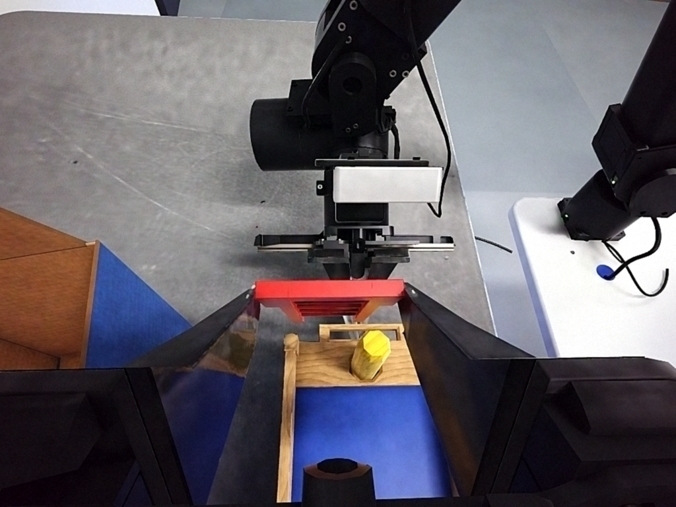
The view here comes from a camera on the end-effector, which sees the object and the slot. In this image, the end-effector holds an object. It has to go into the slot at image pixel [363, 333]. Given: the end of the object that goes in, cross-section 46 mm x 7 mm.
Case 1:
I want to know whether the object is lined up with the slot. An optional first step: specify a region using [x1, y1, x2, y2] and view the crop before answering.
[220, 130, 470, 380]
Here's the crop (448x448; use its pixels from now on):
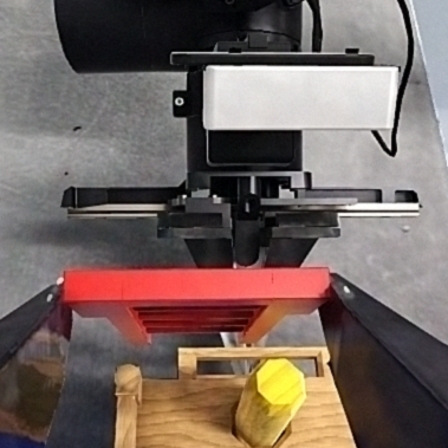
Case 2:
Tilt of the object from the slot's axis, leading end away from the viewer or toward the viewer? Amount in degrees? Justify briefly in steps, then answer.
Leading end at (194, 336)
50 mm back along its center line: (195, 317)
If it were straight, that would be at (195, 281)
The difference has a component of 33.5 px toward the viewer
At about 3.1 px/mm, that's 33.5 / 3.1 = 10.8 mm
Its tail end leans asin(10.8 / 50) = 12° that way, so its leading end points away from the viewer
=> 12° away
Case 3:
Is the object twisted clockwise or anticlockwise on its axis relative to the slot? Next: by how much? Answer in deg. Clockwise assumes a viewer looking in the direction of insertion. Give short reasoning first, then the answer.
Across its leading end, its midline runs from (136, 337) to (252, 335)
Matched to the slot, that would run from (136, 336) to (252, 335)
So it's rolled about 0°
=> 0°
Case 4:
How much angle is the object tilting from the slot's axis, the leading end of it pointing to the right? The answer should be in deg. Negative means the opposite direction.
-2
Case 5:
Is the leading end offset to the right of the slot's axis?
No
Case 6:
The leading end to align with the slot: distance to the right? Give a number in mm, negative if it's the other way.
25.8
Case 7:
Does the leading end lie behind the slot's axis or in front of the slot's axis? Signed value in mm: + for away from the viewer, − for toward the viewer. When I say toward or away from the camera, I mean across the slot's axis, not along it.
2.8
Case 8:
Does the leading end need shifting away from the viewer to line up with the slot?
No
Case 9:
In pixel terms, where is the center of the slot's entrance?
(257, 364)
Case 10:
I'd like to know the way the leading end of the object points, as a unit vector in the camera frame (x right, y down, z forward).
[-0.04, 0.30, 0.95]
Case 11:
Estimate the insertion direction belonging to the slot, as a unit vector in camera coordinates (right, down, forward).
[-0.03, 0.50, 0.87]
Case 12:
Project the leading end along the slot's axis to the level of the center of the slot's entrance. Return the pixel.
(194, 345)
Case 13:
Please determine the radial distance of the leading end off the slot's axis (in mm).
25.9
